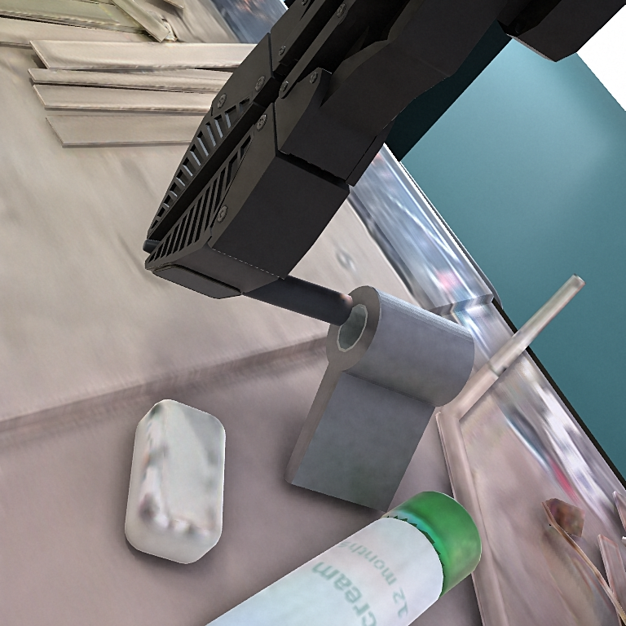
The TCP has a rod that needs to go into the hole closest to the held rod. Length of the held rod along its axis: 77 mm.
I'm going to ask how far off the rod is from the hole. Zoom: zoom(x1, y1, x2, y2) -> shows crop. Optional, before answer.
zoom(240, 240, 380, 380)
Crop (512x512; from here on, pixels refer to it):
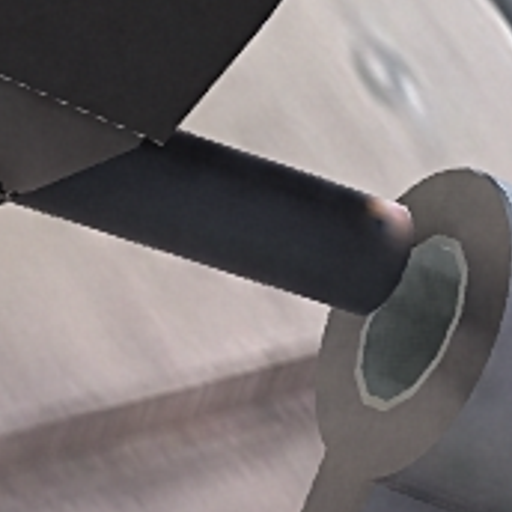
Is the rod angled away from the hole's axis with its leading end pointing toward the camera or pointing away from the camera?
Toward
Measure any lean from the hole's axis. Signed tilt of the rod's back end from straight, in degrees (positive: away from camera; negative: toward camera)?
+4°
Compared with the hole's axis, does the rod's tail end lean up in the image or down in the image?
Down
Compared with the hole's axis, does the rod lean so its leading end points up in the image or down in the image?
Up
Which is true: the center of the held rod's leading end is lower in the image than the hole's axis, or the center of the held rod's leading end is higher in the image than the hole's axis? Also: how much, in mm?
4.5 mm higher
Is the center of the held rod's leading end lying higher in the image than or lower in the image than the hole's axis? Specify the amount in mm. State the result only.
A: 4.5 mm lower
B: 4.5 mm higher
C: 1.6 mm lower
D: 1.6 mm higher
B
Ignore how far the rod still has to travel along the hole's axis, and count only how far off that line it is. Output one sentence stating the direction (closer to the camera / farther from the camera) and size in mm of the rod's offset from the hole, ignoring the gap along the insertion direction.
The rod is 3.9 mm farther from the camera.
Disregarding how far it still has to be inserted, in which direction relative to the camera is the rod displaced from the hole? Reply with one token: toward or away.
away
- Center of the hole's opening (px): [410, 322]
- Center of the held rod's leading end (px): [391, 264]
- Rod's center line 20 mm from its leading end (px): [211, 204]
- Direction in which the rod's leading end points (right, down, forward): [0.87, 0.28, 0.40]
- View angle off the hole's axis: 60°
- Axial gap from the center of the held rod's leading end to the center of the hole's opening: 2.2 mm
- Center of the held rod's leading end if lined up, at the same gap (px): [392, 315]
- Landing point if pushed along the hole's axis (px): [409, 271]
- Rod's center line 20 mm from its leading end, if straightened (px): [221, 194]
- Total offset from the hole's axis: 6.0 mm
